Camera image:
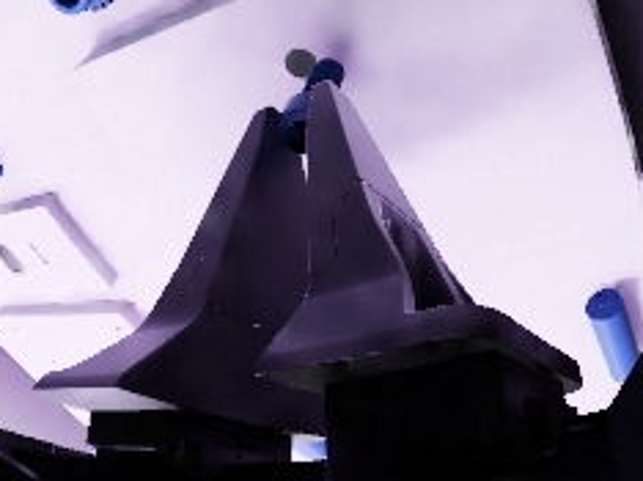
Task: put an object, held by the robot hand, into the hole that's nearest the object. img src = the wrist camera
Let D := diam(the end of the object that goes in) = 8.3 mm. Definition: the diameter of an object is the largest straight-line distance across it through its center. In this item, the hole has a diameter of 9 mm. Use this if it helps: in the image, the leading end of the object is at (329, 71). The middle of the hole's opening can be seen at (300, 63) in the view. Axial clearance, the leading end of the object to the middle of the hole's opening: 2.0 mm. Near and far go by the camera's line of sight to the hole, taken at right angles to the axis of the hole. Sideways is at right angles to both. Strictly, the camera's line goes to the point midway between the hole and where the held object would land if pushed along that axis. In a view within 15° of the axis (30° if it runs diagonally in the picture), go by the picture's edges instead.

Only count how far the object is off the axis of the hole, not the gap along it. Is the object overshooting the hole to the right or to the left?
right

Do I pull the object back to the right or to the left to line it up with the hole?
left
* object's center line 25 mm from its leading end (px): (306, 124)
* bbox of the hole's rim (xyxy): [284, 48, 317, 78]
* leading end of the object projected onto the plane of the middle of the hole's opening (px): (331, 67)
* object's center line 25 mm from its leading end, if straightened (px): (306, 125)
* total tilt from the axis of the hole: 1°
